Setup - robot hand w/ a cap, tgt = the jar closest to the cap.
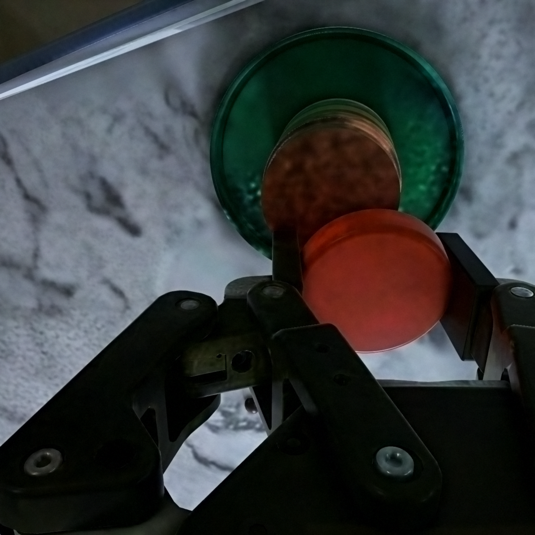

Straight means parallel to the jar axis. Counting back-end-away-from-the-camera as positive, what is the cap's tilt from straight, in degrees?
9 degrees
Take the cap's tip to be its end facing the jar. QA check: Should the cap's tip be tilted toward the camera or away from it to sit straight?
The tip should be tilted 9° away from the camera.
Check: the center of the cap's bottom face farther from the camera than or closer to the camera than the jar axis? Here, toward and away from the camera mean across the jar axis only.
farther
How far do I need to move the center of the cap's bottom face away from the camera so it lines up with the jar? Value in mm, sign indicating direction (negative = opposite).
-21.1
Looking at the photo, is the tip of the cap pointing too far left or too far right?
It's pointing too far left.
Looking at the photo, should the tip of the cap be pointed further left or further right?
It should be pointed further right.
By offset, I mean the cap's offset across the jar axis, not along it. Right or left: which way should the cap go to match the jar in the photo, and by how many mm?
Left, 9.4 mm
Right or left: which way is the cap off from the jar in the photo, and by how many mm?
Right, 9.4 mm
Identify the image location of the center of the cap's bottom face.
(369, 275)
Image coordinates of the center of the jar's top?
(329, 198)
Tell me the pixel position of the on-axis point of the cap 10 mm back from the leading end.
(374, 296)
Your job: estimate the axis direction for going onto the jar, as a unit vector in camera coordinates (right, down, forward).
[0.10, -0.43, 0.90]
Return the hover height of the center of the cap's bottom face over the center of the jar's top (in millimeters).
8.8
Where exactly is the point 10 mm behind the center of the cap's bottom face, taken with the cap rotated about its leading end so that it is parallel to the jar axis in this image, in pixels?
(371, 291)
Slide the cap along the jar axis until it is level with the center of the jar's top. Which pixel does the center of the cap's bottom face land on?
(367, 262)
